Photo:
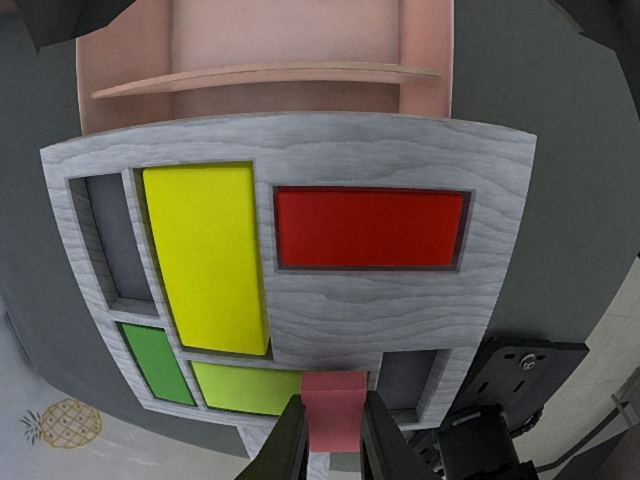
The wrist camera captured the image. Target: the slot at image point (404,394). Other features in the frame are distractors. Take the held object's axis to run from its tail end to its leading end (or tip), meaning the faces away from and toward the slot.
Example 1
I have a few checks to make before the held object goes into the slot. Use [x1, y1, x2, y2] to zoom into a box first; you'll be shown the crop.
[130, 160, 450, 480]
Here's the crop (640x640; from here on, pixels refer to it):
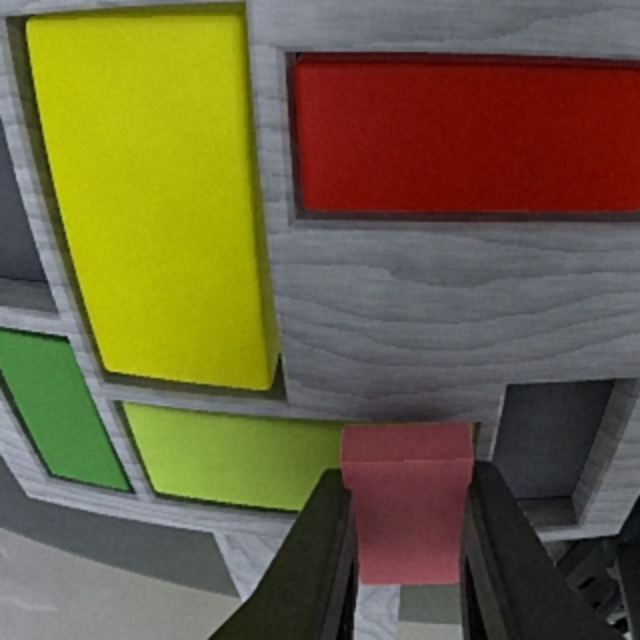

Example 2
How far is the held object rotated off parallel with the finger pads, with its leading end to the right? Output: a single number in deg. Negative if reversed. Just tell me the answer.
0
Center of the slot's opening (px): (549, 469)
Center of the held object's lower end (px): (408, 497)
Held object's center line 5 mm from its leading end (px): (408, 521)
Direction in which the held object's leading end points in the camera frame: [0.02, -0.44, 0.90]

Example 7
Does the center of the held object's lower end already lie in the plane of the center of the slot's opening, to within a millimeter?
No
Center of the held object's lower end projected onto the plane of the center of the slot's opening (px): (408, 483)
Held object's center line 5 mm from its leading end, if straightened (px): (408, 521)
